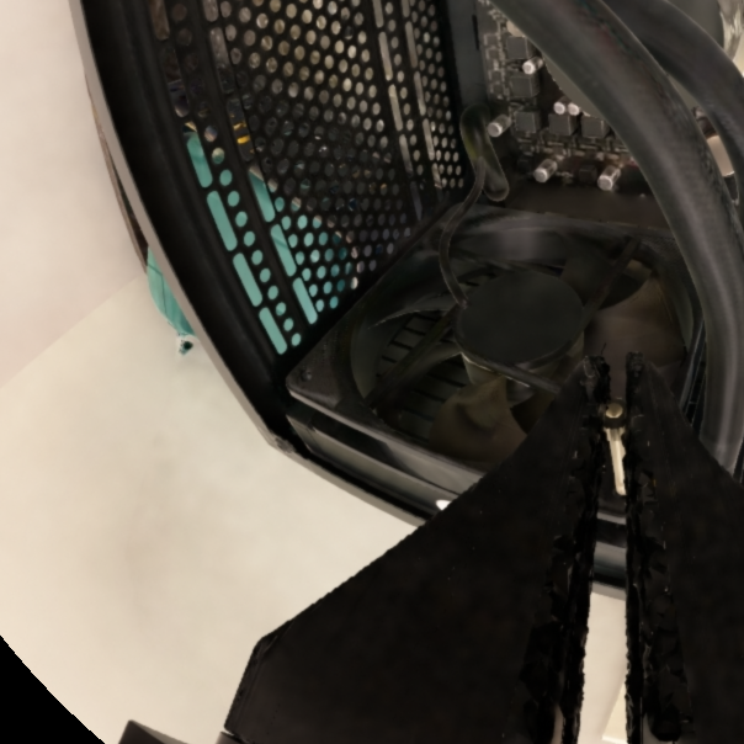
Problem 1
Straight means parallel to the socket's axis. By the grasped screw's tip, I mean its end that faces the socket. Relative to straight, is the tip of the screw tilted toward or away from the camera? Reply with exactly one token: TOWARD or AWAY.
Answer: AWAY
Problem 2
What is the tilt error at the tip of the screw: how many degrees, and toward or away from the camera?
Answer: 3.1° away from the camera
